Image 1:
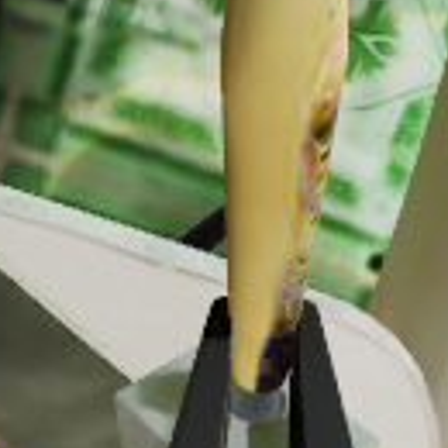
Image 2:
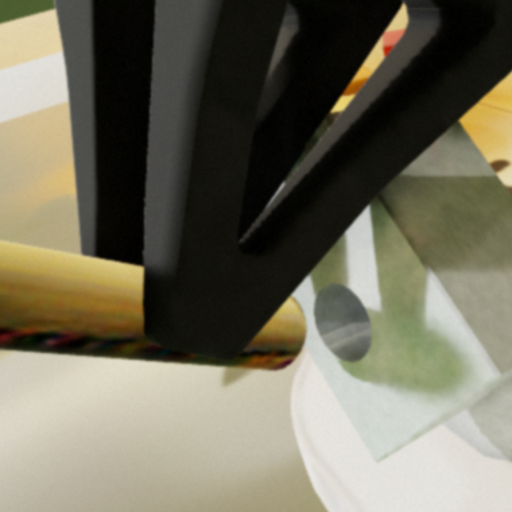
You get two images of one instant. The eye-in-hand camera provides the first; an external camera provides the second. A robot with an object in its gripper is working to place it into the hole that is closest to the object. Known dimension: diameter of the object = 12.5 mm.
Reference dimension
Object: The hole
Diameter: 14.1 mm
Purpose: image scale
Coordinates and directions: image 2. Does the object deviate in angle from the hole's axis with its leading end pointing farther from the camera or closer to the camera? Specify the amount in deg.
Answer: 13.1° farther
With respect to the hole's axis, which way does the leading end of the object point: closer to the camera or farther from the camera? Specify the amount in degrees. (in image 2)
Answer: 13.1° farther
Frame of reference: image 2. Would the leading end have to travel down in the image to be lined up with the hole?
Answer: Yes
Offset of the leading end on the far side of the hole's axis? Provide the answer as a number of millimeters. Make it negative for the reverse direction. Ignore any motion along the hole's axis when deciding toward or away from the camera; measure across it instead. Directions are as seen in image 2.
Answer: -1.2
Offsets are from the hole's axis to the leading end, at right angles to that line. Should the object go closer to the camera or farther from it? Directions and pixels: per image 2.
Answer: Farther
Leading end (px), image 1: (260, 367)
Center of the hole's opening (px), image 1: (256, 399)
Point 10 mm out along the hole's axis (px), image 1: (258, 369)
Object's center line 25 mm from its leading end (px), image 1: (263, 319)
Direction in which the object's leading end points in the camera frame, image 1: [0.02, 0.39, 0.92]
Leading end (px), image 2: (281, 331)
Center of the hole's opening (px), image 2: (342, 322)
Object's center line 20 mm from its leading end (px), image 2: (180, 318)
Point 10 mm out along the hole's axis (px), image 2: (298, 340)
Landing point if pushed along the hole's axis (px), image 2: (340, 308)
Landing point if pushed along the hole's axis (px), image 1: (256, 408)
